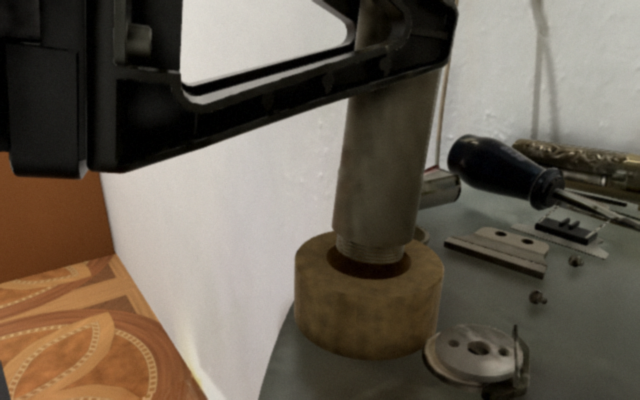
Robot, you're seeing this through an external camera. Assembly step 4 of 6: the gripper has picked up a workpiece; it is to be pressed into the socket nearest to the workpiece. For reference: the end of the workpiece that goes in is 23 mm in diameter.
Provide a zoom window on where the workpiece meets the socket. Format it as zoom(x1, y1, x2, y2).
zoom(230, 50, 540, 360)
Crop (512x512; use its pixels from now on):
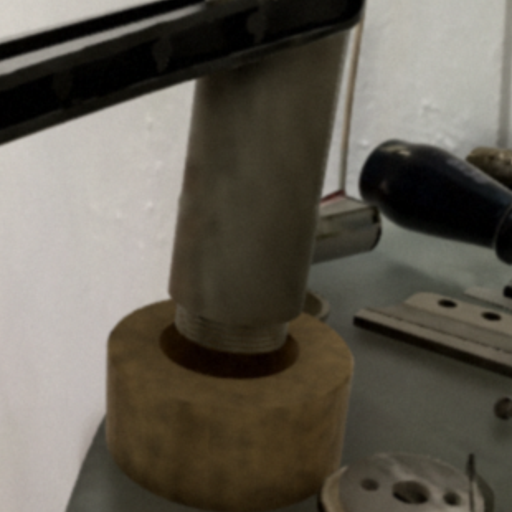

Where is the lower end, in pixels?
[229, 331]

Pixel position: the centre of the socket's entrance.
[228, 343]

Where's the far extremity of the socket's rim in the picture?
[230, 314]

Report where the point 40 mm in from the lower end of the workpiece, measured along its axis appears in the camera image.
[264, 97]

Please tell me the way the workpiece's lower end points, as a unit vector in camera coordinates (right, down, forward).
[-0.11, 0.95, 0.28]

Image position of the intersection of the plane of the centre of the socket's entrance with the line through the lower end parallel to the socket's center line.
[229, 338]

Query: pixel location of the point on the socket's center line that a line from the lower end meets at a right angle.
[229, 336]

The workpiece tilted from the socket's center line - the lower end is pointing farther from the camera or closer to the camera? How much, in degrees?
Closer, 5°

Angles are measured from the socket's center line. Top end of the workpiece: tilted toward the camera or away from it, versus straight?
Away

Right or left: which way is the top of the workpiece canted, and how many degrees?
Right, 4 degrees

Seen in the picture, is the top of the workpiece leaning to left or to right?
right
